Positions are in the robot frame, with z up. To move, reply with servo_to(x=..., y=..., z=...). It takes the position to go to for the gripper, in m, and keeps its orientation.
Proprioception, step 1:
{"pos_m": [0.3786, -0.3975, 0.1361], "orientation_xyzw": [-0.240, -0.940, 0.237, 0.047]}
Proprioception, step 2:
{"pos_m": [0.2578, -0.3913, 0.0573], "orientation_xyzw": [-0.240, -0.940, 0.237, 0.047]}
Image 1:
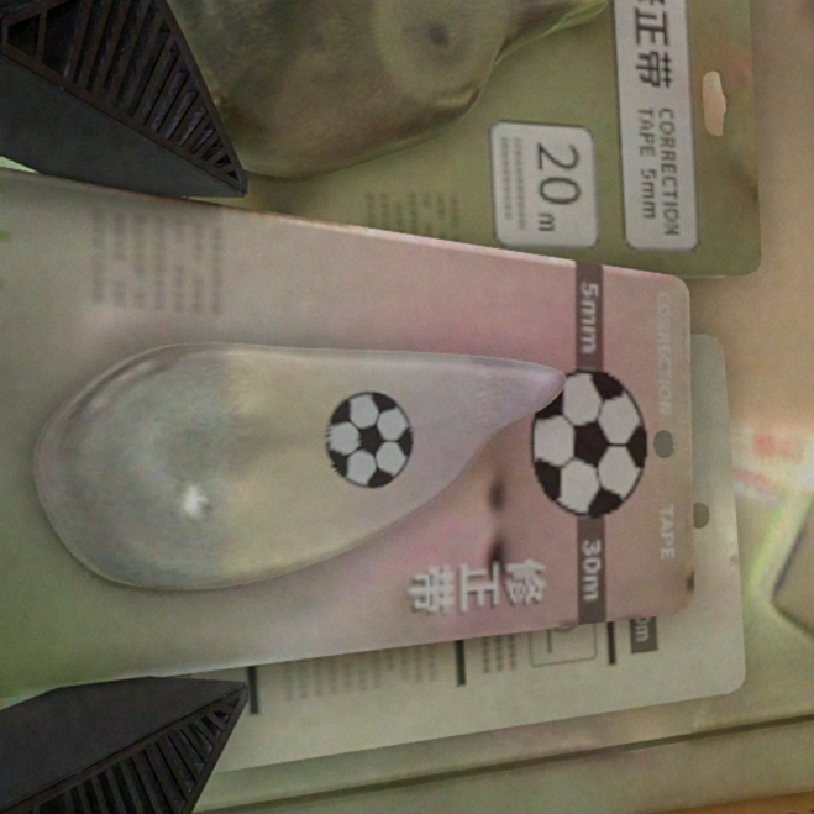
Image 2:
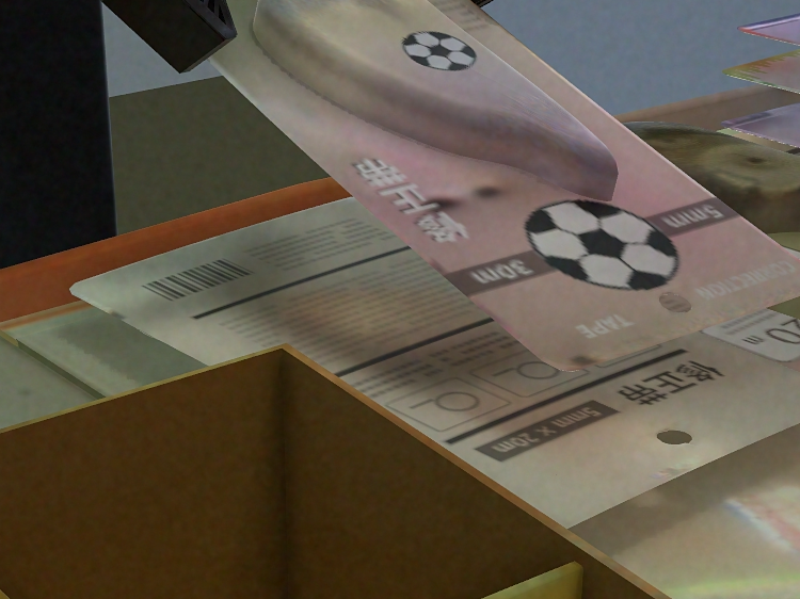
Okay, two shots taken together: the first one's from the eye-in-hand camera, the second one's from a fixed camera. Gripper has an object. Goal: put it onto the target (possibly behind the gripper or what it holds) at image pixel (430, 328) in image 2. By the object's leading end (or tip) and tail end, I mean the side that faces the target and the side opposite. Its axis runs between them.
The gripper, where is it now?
[0.2578, -0.3913, 0.0573]
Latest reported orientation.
[-0.240, -0.940, 0.237, 0.047]
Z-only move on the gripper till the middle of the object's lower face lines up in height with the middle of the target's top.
servo_to(x=0.2578, y=-0.3913, z=0.0193)
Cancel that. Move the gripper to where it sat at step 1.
servo_to(x=0.3786, y=-0.3975, z=0.1361)
